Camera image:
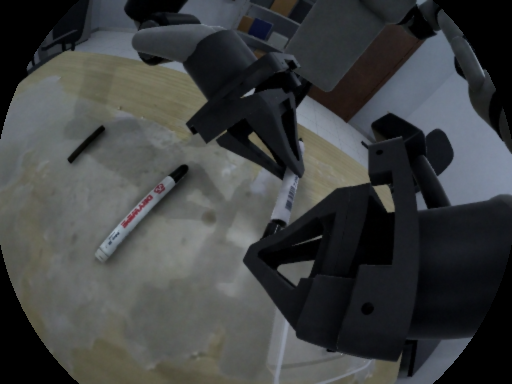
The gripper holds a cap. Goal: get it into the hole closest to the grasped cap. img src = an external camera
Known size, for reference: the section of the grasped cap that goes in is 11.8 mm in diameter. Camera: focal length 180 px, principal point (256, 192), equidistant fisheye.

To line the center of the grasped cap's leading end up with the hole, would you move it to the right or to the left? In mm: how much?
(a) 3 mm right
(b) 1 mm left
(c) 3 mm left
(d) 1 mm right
a
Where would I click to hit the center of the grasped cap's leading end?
(274, 226)
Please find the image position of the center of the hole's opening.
(278, 223)
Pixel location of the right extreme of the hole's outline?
(286, 225)
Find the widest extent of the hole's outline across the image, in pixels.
16 px
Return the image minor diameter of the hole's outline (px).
8 px
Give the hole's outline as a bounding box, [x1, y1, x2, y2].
[271, 219, 286, 227]
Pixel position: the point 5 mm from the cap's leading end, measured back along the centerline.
(272, 231)
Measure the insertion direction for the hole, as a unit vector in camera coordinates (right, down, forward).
[0.31, -0.74, 0.60]
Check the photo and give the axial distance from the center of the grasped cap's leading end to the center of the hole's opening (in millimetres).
3 mm
